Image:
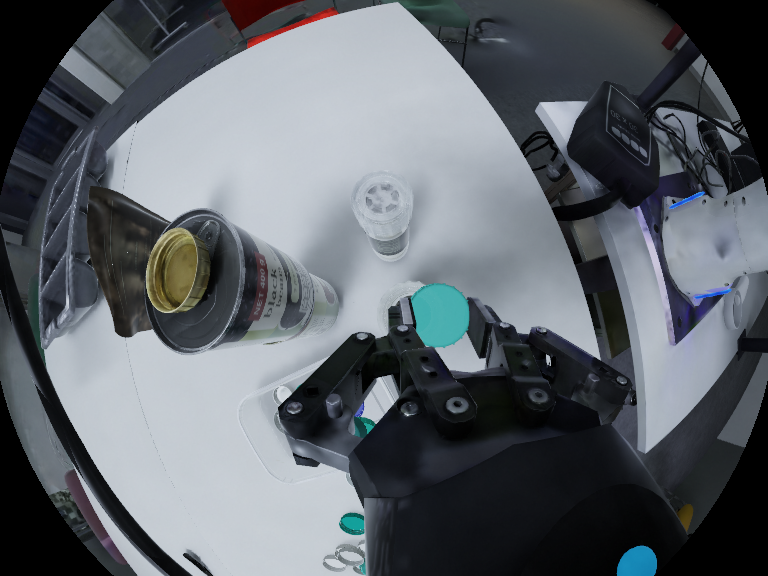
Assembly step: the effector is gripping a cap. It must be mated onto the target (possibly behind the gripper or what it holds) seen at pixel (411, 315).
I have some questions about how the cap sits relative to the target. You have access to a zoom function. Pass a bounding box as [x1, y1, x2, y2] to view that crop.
[320, 200, 520, 400]
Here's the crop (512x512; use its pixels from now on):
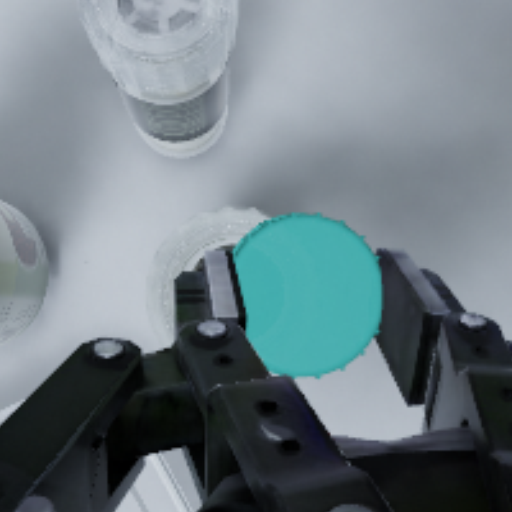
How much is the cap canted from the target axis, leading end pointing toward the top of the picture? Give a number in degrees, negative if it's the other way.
2
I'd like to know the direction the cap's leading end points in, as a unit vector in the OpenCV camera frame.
[0.02, 0.09, 1.00]
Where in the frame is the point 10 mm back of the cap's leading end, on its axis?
(306, 295)
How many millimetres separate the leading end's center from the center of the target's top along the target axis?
Hard to tell when looking along the axis: about 0 to 19 mm. A side view would settle it.
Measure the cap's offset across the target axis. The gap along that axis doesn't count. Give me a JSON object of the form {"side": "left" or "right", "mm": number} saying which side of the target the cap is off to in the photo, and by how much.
{"side": "right", "mm": 16}
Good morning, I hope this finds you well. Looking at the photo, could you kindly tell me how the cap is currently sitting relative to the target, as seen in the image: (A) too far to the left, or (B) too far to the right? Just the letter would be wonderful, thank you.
B
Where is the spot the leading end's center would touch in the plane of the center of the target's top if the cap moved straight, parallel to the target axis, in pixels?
(295, 296)
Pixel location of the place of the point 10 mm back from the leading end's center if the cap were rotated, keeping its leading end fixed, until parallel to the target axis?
(304, 294)
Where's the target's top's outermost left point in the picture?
(143, 294)
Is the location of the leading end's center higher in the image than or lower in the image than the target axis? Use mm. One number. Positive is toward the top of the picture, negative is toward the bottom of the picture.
-1
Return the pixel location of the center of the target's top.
(234, 294)
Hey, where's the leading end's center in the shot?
(299, 295)
